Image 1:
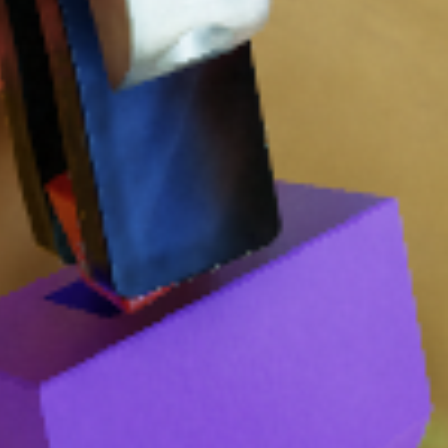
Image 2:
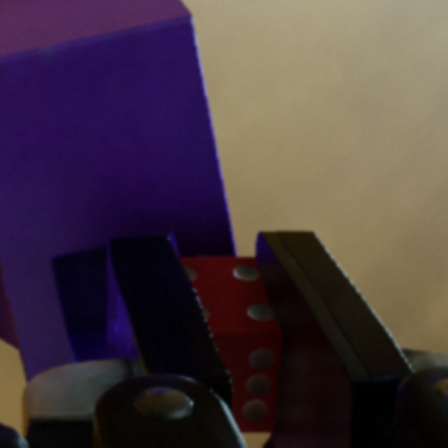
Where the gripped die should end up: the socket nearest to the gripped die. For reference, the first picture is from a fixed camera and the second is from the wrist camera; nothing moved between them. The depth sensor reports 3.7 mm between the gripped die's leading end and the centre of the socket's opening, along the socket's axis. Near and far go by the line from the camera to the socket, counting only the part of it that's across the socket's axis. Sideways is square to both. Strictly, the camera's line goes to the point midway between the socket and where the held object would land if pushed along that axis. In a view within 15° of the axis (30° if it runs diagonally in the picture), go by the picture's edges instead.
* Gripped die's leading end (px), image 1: (160, 266)
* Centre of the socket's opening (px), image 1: (127, 281)
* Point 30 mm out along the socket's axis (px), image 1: (84, 52)
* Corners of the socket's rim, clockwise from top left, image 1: (39, 298), (142, 249), (214, 265), (110, 319)
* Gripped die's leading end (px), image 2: (201, 303)
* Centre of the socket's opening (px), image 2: (123, 300)
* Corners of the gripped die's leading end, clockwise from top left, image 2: (145, 254), (267, 253), (254, 351), (137, 352)
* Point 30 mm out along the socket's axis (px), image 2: (164, 429)
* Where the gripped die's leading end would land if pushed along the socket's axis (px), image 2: (195, 290)
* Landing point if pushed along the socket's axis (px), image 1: (165, 295)
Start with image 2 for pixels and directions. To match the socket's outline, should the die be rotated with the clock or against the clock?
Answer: against
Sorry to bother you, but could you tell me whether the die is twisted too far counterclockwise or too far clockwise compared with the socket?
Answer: Clockwise
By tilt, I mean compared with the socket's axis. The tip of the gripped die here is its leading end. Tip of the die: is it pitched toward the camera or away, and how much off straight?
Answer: Toward, 11.2°
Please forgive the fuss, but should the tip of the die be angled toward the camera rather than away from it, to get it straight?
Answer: No
